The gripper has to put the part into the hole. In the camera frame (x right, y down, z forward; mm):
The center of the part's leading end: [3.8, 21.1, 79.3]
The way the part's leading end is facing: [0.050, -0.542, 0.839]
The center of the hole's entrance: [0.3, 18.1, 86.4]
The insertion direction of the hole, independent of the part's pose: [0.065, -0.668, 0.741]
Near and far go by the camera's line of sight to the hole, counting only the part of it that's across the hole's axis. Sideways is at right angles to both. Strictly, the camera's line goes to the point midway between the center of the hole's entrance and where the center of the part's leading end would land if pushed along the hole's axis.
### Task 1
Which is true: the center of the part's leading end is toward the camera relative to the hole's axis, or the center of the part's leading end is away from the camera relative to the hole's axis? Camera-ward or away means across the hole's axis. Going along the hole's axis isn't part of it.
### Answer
toward
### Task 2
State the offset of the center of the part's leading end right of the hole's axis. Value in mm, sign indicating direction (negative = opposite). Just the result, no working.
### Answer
4
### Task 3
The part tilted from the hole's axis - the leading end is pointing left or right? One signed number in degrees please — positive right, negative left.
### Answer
-0.7
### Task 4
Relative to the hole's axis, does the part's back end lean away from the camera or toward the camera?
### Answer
toward
